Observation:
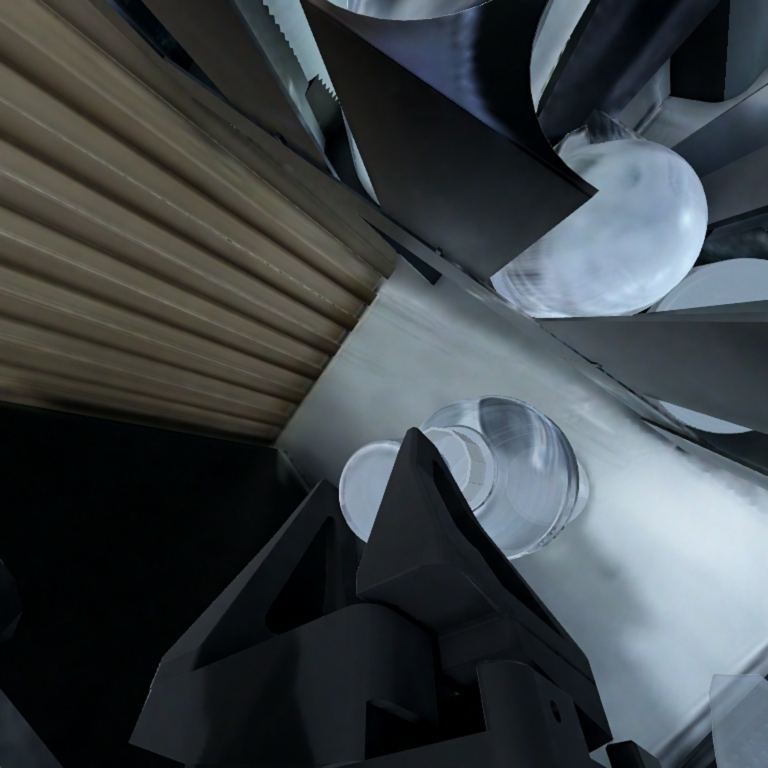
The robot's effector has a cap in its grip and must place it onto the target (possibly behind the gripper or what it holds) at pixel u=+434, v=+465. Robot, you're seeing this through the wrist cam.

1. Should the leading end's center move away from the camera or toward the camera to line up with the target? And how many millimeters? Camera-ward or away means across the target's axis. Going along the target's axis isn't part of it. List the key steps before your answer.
Leading end at (405, 488), target at (434, 465)
Gap along the axis ≈ 23.7 mm
Pushed straight on, it lands at (432, 491)
Its miss has a component of 1.6 px toward the camera
Scale that way ≈ 1.94 px/mm
Offset = 1.6 / 1.94 = 0.8 mm
Final answer: 0.8 mm away

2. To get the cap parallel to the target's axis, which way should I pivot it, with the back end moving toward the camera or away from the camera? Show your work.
If it were straight, the cap would be seen about 32° from end-on
It's seen about 25° from end-on
Its back end leans 32 - 25 = 7° toward the camera, so its leading end points away from the camera
Final answer: Away

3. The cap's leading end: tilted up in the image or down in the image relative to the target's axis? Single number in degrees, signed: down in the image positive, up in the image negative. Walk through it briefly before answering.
Leading end at (405, 488)
20 mm back along its center line: (382, 492)
If it were straight, that would be at (377, 485)
The difference has a component of 5.6 px down in the image
At about 2.77 px/mm, that's 5.6 / 2.77 = 2.0 mm
Its back end leans asin(2.0 / 20) = 6° that way, so its leading end points up in the image
Final answer: -6

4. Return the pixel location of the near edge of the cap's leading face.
(455, 496)

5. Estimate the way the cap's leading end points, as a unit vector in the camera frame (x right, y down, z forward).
[0.47, 0.15, 0.87]

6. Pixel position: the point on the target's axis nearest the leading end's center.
(408, 459)
